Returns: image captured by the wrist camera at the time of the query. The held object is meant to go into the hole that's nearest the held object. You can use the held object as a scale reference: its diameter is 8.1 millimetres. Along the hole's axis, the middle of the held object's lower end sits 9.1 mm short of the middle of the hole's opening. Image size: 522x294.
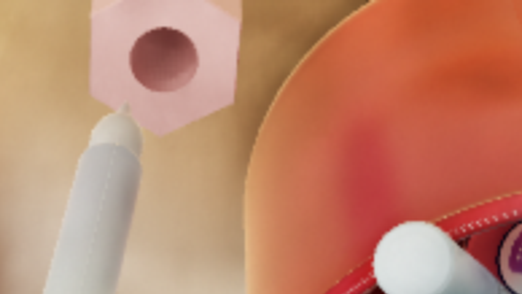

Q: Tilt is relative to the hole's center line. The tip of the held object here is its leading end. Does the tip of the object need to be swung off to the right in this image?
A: No.
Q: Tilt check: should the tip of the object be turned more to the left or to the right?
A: left
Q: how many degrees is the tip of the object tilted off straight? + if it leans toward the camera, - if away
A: +10°
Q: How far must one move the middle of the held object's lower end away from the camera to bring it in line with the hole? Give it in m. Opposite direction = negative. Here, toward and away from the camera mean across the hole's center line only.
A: -0.0018
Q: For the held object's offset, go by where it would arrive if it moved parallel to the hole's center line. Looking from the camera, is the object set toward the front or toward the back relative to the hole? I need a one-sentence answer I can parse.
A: It is set toward the back.
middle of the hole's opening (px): (164, 60)
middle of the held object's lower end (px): (127, 101)
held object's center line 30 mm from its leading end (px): (89, 255)
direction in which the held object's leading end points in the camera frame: [0.14, -0.76, 0.63]
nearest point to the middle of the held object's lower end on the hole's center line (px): (162, 91)
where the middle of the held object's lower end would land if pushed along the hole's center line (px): (130, 70)
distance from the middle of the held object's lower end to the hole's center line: 0.0048 m
